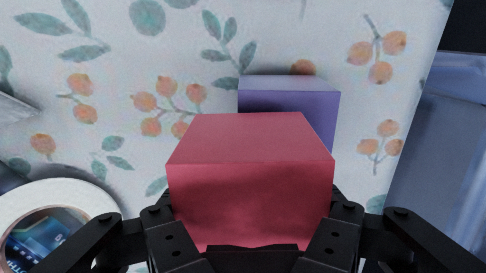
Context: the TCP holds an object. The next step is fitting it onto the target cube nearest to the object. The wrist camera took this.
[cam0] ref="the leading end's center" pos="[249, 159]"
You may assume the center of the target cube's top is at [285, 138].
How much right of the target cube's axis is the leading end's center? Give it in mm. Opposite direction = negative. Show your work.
Leading end at [249, 159], target cube at [285, 138]
Gap along the axis ≈ 10.7 mm
Pushed straight on, it lands at [249, 153]
Its miss has a component of 38.8 px left
Scale that way ≈ 1.35 px/mm
Offset = 38.8 / 1.35 = 28.7 mm
Final answer: -28.7
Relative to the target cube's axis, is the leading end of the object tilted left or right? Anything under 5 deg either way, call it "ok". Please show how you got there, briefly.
Leading end at [249, 159]
50 mm back along its center line: [250, 203]
If it were straight, that would be at [251, 203]
The difference has a component of 0.2 px left
At about 1.88 px/mm, that's 0.2 / 1.88 = 0.1 mm
Its tail end leans asin(0.1 / 50) = 0° that way
Final answer: ok
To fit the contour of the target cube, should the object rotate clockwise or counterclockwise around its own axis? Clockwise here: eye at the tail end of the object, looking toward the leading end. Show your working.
Across its leading end, its midline runs from [200, 161] to [298, 158]
Matched to the target cube, that would run from [200, 159] to [298, 160]
So it's rolled about 3° counterclockwise
Final answer: clockwise
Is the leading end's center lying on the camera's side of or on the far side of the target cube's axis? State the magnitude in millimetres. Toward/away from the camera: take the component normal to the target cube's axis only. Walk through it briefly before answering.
Leading end at [249, 159], target cube at [285, 138]
Gap along the axis ≈ 10.7 mm
Pushed straight on, it lands at [249, 153]
Its miss has a component of 7.4 px away from the camera
Scale that way ≈ 1.23 px/mm
Offset = 7.4 / 1.23 = 6.0 mm
Final answer: far side, 6.0 mm
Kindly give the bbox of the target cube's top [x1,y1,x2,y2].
[236, 89, 342, 181]
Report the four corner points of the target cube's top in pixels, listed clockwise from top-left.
[237, 89], [342, 90], [327, 181], [236, 179]
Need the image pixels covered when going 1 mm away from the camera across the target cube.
1.3
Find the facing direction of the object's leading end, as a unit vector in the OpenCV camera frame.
[0.01, -0.37, 0.93]
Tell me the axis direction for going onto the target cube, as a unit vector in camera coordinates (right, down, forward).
[0.01, -0.37, 0.93]
